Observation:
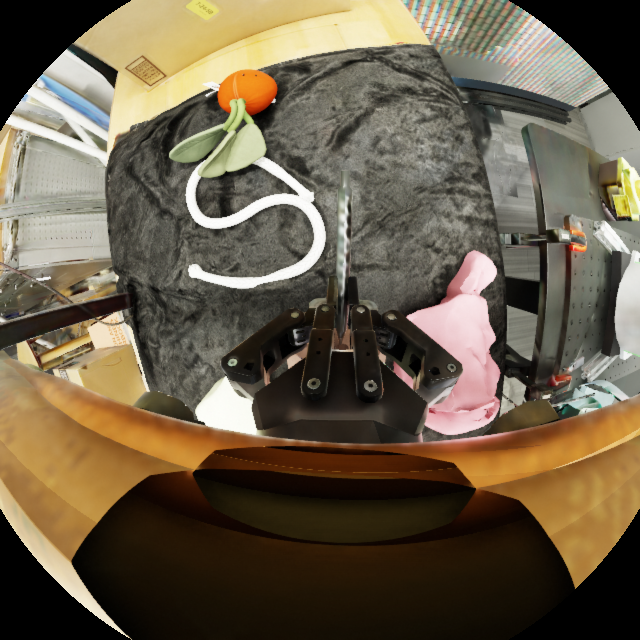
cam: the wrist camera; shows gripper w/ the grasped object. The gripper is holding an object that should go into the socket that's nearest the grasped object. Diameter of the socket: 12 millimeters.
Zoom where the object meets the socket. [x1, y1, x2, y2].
[290, 270, 390, 370]
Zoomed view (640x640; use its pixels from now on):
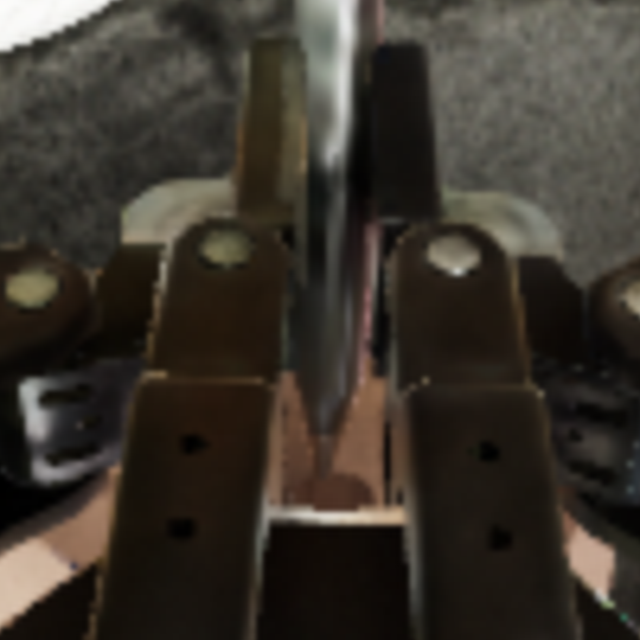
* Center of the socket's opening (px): [333, 500]
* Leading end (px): [322, 475]
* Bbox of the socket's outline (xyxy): [290, 471, 376, 529]
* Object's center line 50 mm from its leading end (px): [335, 166]
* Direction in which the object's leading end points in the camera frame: [0.01, 0.81, 0.59]
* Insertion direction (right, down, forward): [0.04, 0.81, 0.58]
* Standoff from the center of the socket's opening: 2.8 mm
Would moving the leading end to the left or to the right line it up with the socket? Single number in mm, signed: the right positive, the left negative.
1.6
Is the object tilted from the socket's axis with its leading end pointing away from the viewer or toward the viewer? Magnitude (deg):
0°
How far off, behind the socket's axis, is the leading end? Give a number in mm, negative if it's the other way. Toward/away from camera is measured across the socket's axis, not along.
1.9
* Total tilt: 1°
